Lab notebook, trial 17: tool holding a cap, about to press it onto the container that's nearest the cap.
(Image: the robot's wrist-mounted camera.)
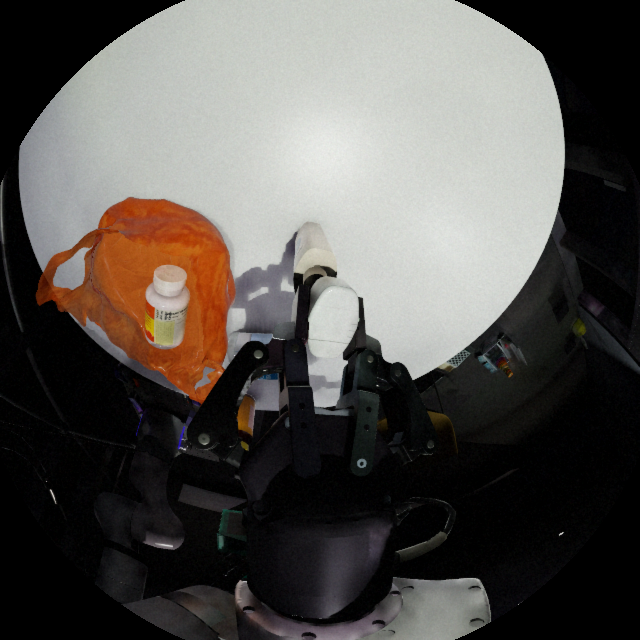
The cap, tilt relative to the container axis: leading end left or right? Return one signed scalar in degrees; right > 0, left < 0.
-5
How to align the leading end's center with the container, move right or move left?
Left
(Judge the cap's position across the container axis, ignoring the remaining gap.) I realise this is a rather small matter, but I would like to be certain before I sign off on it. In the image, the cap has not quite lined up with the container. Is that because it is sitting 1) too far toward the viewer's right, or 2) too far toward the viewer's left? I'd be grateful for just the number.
1
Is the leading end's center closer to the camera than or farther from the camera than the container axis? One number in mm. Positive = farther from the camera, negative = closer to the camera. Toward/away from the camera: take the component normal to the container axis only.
10.3
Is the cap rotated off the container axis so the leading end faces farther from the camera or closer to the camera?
Farther
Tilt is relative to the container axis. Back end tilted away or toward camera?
toward
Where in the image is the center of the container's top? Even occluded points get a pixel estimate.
(316, 285)
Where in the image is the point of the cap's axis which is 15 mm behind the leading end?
(330, 319)
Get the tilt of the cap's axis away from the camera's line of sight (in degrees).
24
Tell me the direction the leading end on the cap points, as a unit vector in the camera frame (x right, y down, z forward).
[-0.14, -0.40, 0.90]
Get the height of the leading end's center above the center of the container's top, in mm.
17.7
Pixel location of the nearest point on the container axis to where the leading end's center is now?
(318, 298)
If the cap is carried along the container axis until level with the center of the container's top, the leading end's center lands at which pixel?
(323, 297)
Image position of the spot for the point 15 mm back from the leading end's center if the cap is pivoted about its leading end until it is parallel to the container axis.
(329, 324)
